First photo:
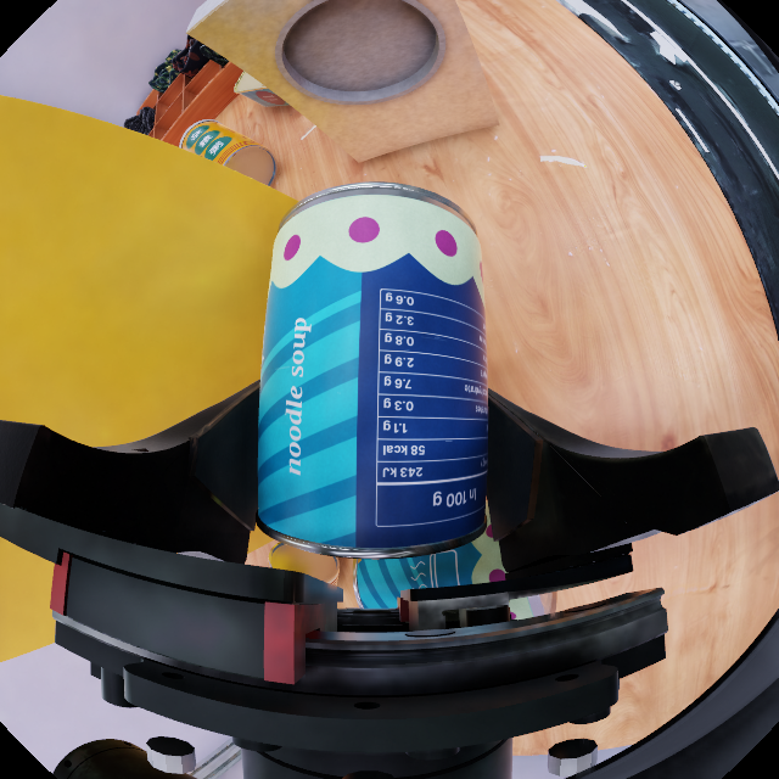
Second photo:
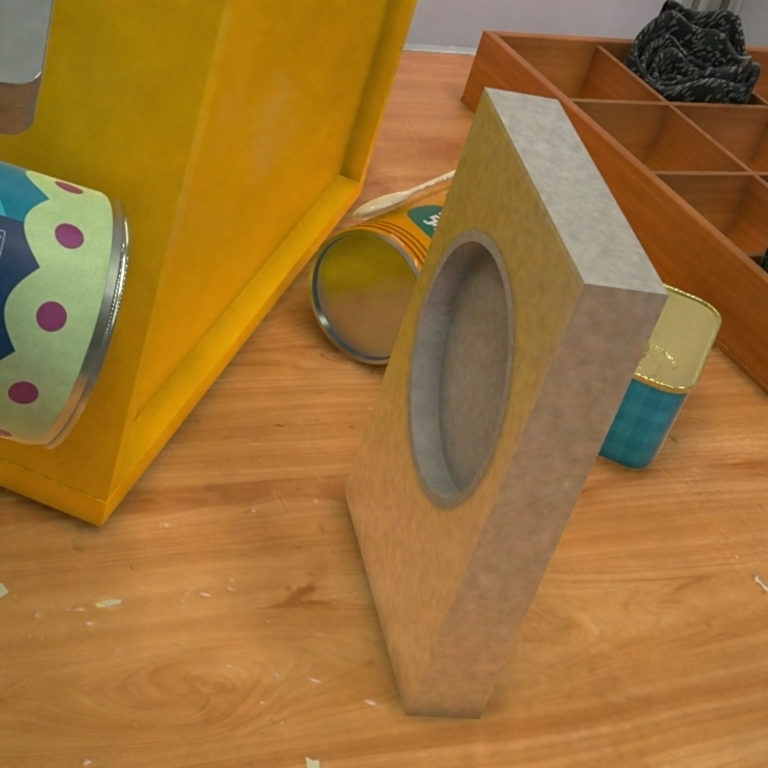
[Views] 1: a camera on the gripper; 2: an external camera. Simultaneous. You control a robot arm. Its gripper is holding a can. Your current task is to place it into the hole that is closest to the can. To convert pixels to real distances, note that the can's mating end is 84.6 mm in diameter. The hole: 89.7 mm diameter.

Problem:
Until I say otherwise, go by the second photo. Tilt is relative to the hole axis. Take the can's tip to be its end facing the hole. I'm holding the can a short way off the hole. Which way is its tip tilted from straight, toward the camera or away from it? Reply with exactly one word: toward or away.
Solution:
away
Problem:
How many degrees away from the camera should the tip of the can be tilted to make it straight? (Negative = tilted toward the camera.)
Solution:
-4°
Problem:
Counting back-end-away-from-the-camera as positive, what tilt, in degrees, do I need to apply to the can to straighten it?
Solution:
4 degrees
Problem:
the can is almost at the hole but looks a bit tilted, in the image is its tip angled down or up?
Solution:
its tip is angled down.
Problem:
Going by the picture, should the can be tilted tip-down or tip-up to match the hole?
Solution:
tip-up
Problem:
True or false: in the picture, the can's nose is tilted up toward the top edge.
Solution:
False
